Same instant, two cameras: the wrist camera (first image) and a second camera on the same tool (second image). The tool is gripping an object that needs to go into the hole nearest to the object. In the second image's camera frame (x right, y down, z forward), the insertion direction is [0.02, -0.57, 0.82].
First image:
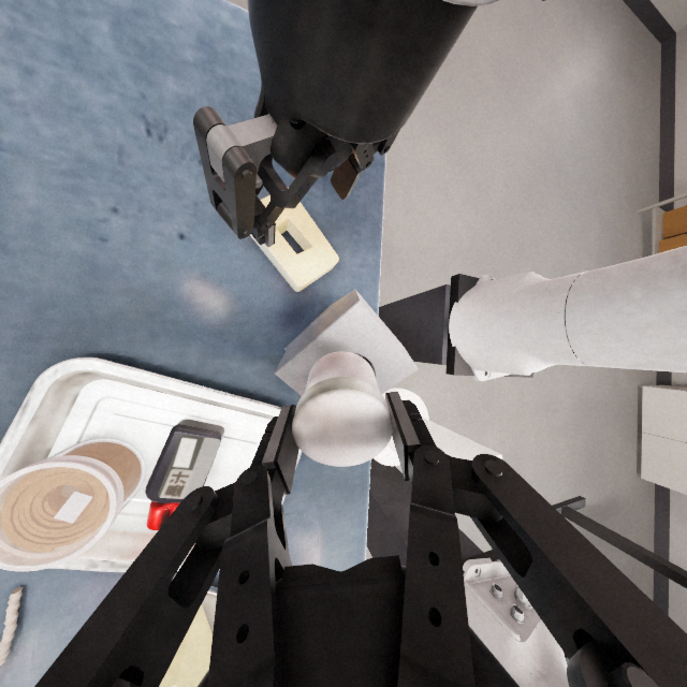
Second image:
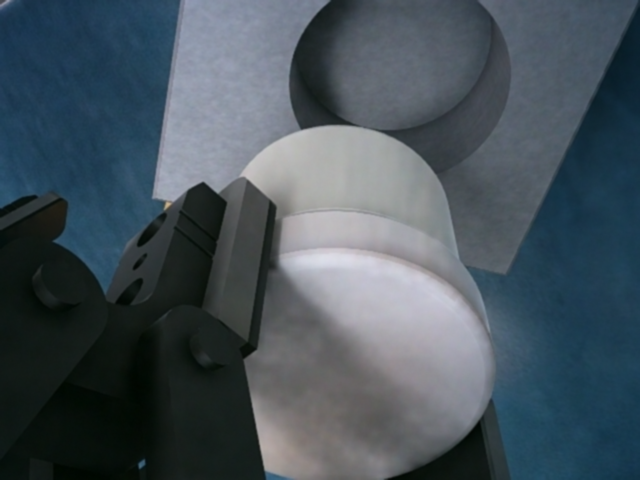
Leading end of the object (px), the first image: (341, 379)
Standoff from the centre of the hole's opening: 34.0 mm
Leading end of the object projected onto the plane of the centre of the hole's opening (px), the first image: (341, 357)
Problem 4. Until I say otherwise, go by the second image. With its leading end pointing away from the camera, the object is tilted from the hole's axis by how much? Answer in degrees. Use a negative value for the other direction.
0
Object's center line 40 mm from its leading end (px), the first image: (342, 419)
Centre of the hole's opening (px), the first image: (347, 377)
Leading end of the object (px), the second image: (337, 219)
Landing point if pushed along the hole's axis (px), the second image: (338, 145)
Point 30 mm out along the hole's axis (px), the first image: (348, 399)
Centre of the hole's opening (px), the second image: (399, 86)
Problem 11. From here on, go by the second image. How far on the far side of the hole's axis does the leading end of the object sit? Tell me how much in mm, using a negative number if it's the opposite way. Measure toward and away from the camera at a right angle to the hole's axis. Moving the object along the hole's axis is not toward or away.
14.7
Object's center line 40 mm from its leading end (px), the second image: (335, 345)
